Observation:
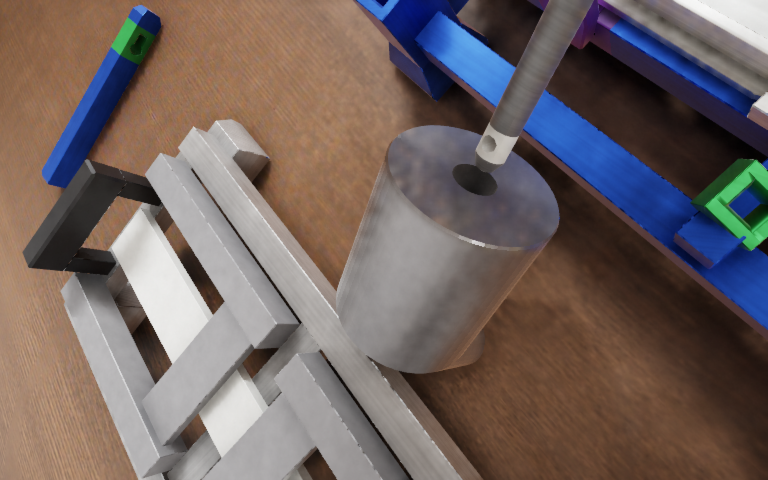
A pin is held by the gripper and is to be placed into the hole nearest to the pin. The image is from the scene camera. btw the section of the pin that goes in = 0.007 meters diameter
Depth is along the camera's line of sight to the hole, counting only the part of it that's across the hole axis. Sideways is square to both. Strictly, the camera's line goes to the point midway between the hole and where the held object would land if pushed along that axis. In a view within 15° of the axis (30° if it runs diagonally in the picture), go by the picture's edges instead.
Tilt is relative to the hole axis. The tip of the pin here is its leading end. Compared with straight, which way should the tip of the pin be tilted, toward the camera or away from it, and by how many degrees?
Away from the camera, 2°
